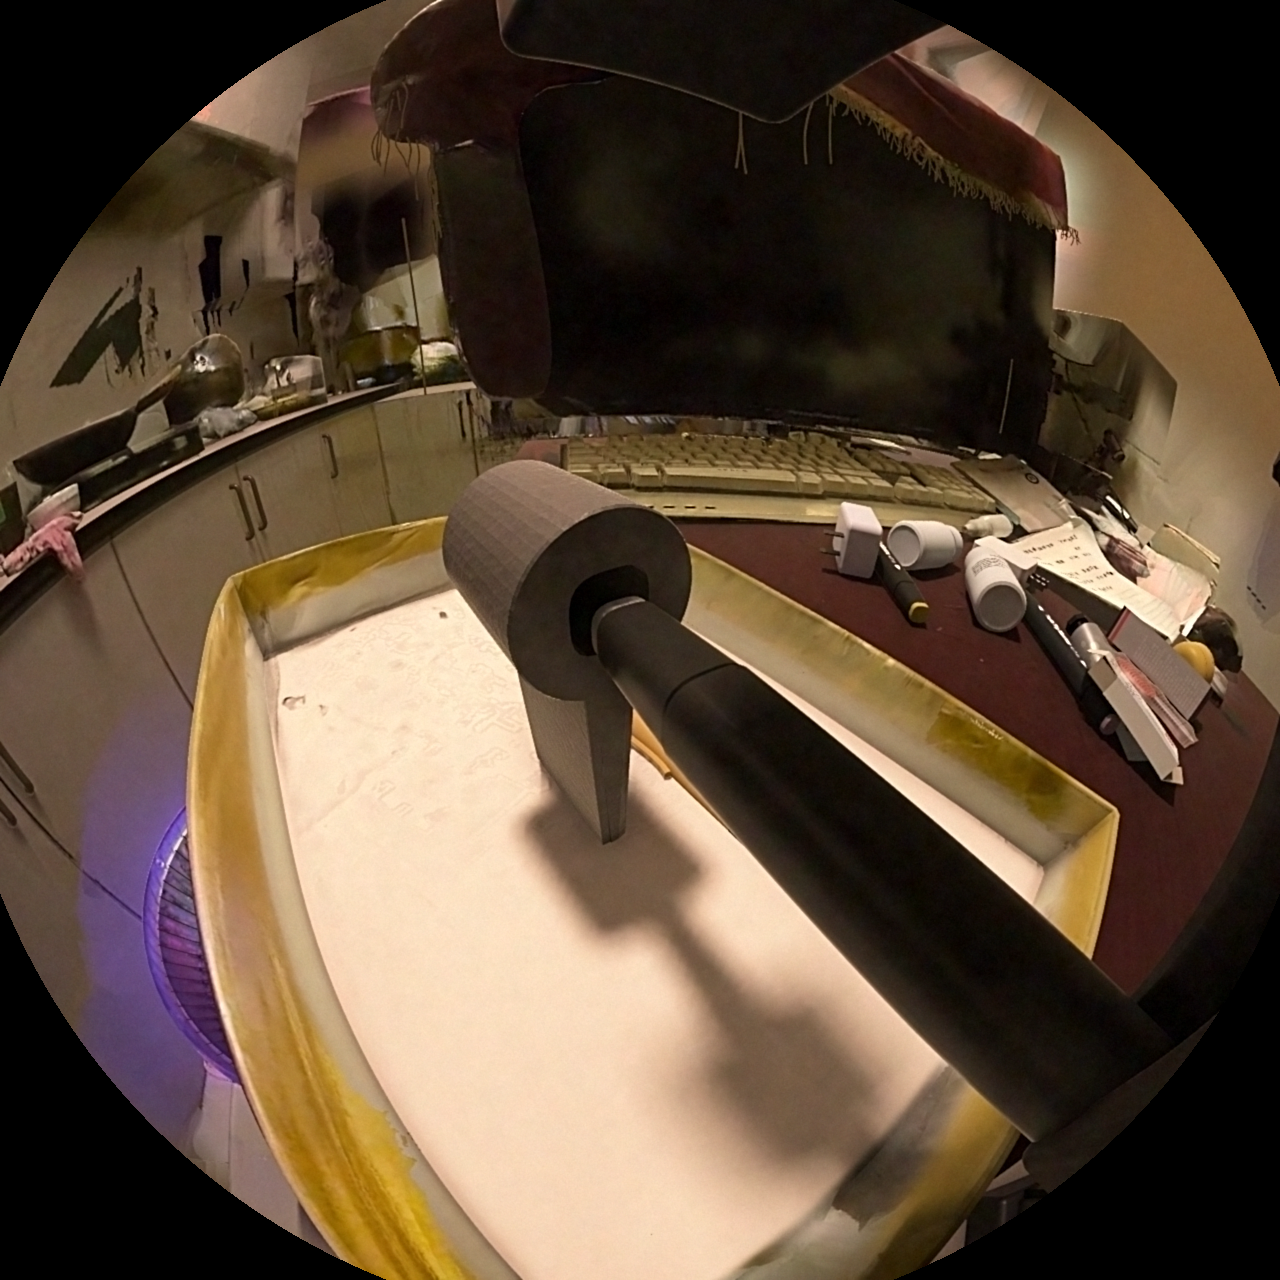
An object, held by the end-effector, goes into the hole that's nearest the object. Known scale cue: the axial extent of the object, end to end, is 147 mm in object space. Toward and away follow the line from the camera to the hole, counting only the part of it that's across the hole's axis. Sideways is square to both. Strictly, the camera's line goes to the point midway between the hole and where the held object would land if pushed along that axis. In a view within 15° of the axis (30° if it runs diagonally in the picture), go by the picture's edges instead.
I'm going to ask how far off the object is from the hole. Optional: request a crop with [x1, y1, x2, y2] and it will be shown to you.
[420, 420, 870, 870]
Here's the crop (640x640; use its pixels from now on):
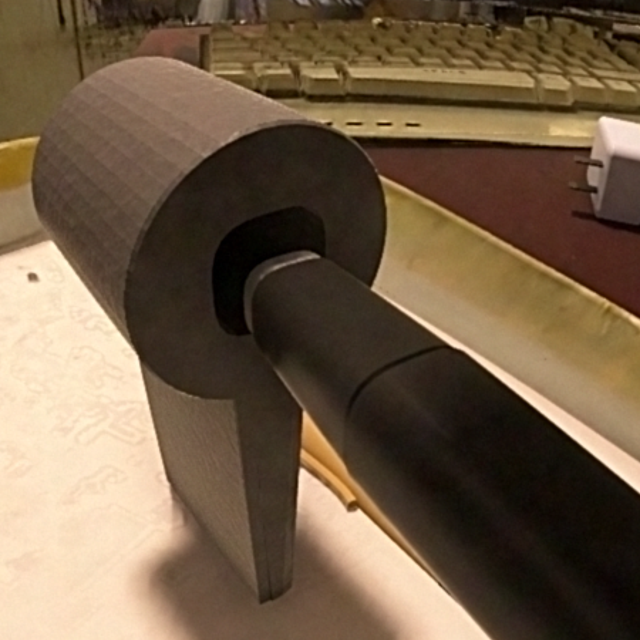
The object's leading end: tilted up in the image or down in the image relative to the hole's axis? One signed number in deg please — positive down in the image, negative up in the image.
-3
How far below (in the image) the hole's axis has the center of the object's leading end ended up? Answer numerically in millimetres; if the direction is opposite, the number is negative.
1.0
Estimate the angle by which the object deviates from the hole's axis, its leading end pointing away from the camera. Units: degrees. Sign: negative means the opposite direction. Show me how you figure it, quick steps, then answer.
If it were straight, the object would be seen about 46° from end-on
It's seen about 41° from end-on
Its tail end leans 46 - 41 = 5° closer to the camera, so its leading end points farther from the camera
So: 5
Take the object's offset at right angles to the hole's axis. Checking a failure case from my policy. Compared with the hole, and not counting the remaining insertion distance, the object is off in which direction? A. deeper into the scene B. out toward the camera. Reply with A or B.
A
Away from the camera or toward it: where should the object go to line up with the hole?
Toward it
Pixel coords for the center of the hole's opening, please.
x=271, y=272
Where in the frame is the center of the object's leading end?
x=282, y=291
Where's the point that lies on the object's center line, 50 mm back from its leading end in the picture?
x=587, y=588
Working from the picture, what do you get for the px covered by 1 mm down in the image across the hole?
8.1
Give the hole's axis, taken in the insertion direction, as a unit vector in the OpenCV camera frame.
[-0.59, -0.47, 0.65]
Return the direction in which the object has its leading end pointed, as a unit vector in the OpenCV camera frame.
[-0.51, -0.49, 0.71]
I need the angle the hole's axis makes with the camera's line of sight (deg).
44 degrees
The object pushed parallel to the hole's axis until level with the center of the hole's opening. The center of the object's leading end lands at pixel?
x=271, y=283
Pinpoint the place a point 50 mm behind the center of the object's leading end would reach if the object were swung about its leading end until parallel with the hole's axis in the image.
x=618, y=565
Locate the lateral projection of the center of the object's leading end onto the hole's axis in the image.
x=281, y=280
